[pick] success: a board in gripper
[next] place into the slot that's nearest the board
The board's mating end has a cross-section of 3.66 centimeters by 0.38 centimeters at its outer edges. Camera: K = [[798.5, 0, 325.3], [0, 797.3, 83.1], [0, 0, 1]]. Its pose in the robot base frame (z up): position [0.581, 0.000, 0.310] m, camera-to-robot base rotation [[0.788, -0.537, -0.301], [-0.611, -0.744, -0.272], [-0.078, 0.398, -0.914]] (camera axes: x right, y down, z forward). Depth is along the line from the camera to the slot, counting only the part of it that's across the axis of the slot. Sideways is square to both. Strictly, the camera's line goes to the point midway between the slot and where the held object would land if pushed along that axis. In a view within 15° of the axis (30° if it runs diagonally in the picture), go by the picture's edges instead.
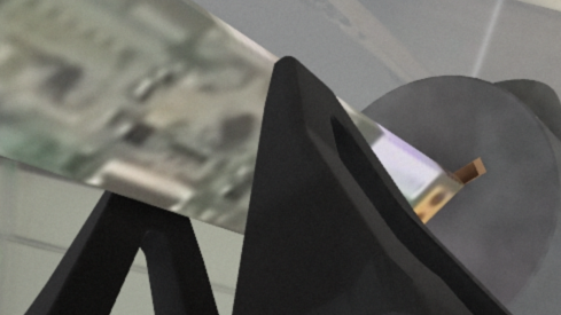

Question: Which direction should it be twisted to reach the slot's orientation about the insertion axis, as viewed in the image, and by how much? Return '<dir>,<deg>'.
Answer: clockwise,15
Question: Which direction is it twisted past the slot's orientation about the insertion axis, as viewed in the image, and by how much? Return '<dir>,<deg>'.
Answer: counterclockwise,15
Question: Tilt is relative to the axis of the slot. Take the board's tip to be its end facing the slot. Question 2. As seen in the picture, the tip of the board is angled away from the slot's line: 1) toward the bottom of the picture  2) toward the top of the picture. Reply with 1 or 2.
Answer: 2
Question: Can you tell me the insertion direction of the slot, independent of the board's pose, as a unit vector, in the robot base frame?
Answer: [0.00, -0.85, -0.52]
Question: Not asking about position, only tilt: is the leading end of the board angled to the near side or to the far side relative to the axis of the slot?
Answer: Far side
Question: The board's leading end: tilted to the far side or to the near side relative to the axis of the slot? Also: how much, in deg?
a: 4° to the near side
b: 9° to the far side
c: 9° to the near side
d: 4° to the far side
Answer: d
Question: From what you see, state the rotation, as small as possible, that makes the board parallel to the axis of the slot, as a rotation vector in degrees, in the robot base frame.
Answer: [-5, 0, 0]
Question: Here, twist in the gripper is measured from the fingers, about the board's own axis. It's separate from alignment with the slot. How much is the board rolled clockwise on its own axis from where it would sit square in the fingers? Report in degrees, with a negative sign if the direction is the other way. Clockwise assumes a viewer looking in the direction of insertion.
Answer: -16
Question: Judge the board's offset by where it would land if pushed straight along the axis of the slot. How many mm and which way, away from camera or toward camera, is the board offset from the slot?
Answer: 3.6 mm toward the camera.
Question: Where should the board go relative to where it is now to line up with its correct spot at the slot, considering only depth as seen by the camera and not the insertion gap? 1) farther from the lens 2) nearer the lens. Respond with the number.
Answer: 1
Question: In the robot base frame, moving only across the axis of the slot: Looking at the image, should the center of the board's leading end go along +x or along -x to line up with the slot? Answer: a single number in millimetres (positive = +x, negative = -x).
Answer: 3.7
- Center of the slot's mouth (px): (419, 202)
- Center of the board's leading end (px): (413, 226)
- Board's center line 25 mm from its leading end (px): (367, 204)
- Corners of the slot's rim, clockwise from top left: (363, 228), (473, 162), (479, 175), (368, 241)
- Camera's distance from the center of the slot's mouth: 22.5 cm
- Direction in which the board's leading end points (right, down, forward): [0.54, 0.36, 0.76]
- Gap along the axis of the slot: 1.6 mm
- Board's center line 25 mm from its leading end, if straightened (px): (365, 196)
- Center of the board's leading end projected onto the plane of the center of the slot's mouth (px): (416, 228)
